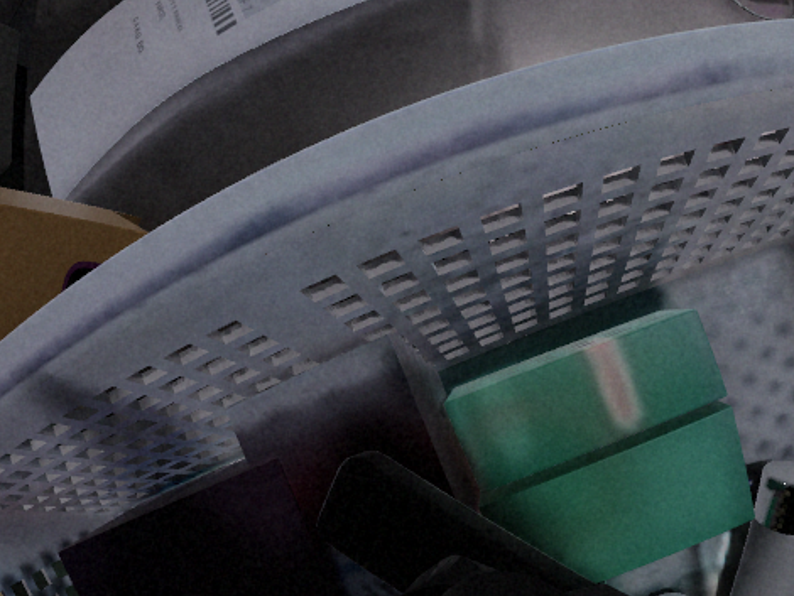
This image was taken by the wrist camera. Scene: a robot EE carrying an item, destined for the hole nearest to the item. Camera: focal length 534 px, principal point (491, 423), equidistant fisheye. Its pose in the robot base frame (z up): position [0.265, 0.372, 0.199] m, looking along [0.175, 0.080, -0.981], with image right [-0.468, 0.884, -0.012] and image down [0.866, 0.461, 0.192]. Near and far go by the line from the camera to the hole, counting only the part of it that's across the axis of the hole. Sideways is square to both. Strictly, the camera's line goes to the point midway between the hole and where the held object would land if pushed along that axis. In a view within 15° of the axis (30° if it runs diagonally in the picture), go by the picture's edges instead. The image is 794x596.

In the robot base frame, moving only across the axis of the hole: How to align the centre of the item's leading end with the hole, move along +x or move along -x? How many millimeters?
3 mm +x
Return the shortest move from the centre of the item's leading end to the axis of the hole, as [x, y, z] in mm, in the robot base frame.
[2.9, 0.5, -2.1]
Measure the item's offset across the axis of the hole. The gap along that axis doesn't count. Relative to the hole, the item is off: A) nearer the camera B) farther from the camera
A
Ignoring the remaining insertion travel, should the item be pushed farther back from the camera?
Yes.
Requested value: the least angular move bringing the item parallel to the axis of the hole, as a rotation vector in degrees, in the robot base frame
[0, 0, 0]
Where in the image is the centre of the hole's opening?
(82, 302)
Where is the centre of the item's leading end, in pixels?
(337, 488)
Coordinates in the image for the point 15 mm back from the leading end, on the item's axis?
(389, 522)
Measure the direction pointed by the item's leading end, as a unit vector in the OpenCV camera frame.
[-0.86, -0.49, 0.16]
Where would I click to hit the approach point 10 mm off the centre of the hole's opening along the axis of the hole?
(95, 313)
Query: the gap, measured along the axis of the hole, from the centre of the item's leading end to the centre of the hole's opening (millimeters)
119
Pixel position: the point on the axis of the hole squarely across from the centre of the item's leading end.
(337, 496)
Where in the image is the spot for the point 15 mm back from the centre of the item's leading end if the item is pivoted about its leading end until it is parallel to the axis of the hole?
(389, 522)
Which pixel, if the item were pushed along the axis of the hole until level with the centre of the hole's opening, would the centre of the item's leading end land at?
(80, 294)
